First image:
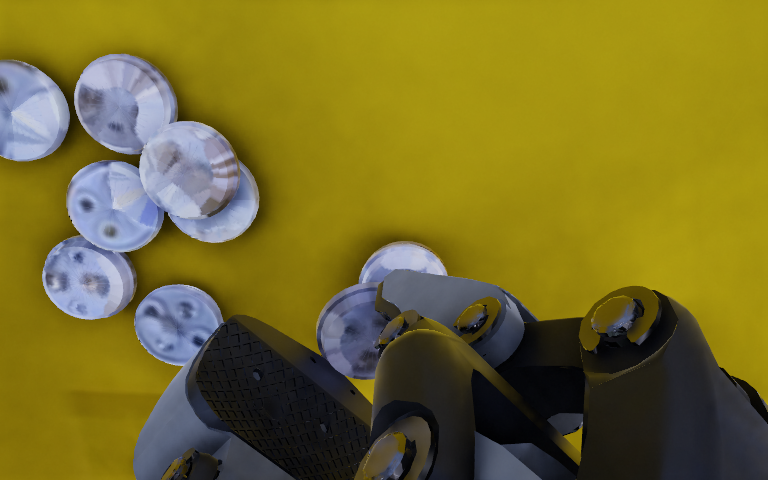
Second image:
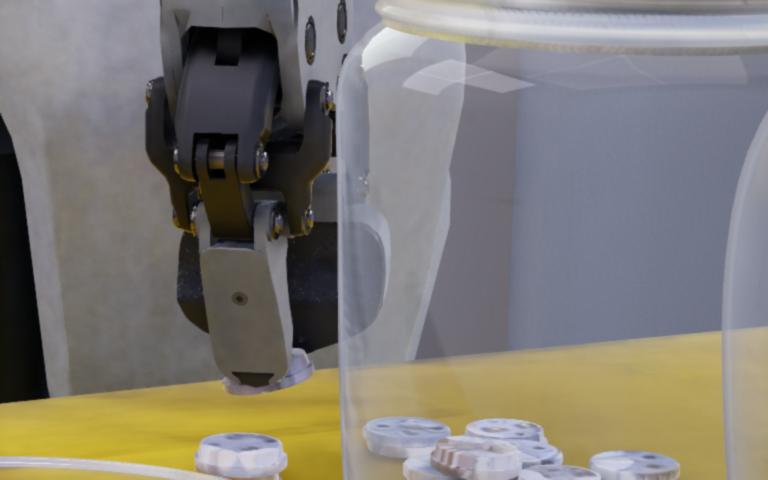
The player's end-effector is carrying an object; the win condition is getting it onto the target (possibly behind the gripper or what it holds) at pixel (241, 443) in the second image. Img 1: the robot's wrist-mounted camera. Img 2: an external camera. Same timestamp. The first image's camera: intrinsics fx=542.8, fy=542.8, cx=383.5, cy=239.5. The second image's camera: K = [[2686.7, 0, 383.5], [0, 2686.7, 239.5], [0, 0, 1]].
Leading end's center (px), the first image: (368,325)
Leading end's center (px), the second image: (269,382)
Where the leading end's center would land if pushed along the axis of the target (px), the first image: (370,298)
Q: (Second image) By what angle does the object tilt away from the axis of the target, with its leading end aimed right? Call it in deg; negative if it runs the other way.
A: 13
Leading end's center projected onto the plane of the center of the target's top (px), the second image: (268,438)
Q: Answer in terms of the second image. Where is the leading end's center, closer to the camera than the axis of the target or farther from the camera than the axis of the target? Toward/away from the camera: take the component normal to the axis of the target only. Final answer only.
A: Farther
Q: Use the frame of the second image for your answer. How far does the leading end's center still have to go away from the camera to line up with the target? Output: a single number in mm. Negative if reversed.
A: -5.8
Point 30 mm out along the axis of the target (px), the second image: (243,338)
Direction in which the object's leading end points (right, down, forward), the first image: [-0.19, -0.44, 0.88]
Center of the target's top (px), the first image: (404,295)
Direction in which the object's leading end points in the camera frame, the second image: [0.20, 0.96, 0.18]
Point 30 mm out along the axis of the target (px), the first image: (408,351)
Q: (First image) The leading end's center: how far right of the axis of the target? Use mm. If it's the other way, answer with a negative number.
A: -9.5
